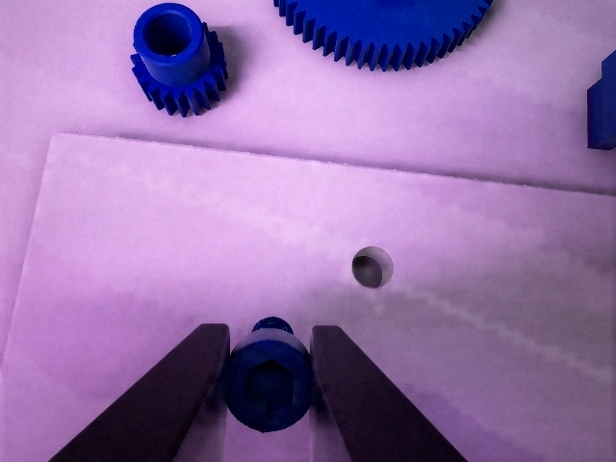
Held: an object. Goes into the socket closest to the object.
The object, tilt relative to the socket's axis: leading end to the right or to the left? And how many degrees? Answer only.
0 degrees

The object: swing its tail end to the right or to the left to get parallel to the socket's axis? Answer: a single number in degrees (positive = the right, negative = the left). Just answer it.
0

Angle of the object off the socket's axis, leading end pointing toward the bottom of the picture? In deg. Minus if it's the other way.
-13

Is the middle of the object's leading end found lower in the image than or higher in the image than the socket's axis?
Lower

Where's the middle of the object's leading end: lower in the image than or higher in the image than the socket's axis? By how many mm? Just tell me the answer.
Lower, 15 mm
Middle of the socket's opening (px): (372, 266)
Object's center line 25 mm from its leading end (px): (268, 378)
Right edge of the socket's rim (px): (393, 267)
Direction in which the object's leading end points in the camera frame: [-0.04, -0.03, 1.00]
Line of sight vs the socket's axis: 12 degrees

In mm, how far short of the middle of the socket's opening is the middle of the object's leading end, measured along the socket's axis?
Can't tell exactly when looking along the axis: probably 5 to 18 mm. A side view would settle it.
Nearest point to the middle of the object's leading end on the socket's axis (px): (382, 258)
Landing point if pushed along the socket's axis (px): (273, 337)
